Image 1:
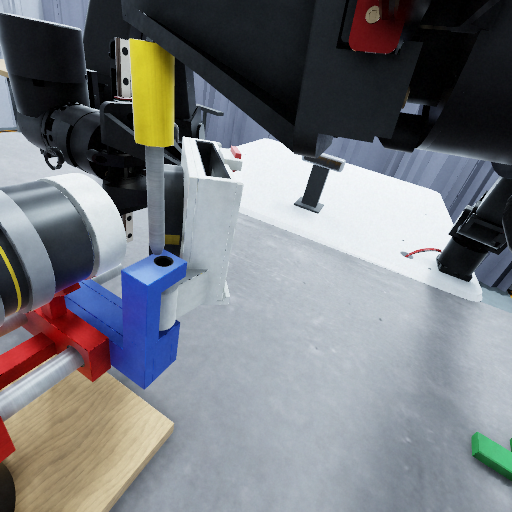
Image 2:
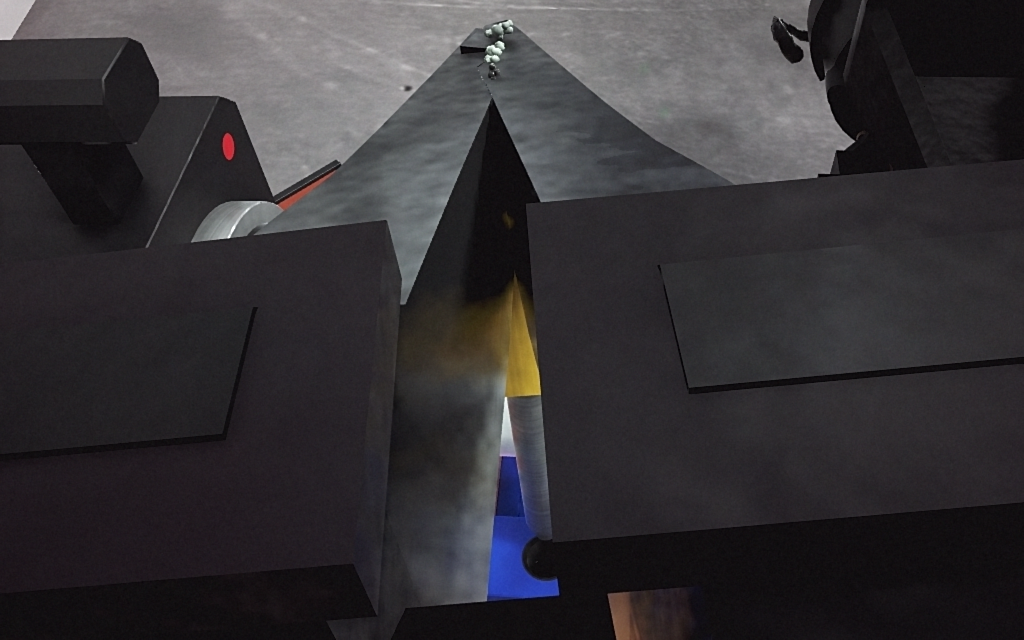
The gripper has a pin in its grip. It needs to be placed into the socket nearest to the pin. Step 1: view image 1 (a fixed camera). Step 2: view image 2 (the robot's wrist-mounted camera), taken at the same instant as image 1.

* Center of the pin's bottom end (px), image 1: (157, 253)
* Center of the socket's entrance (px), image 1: (163, 261)
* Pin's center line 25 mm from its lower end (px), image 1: (156, 204)
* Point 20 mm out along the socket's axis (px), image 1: (165, 224)
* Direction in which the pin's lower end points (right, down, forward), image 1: [-0.15, 0.84, 0.52]
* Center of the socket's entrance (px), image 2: (546, 557)
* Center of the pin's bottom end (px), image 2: (546, 531)
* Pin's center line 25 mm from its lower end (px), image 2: (536, 457)
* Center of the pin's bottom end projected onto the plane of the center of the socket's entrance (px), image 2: (546, 537)
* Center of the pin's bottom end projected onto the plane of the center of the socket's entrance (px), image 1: (157, 258)
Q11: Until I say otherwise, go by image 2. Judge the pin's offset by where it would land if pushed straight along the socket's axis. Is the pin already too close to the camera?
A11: No
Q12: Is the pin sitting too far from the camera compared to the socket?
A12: Yes
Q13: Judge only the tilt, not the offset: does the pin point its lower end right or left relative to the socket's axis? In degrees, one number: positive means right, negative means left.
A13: 0
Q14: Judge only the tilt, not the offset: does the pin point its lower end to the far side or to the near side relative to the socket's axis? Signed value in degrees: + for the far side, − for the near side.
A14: -3
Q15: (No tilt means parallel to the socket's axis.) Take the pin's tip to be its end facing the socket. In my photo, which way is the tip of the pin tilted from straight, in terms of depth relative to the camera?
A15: Toward the camera
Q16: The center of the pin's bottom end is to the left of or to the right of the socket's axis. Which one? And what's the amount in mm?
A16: 0.5 mm right
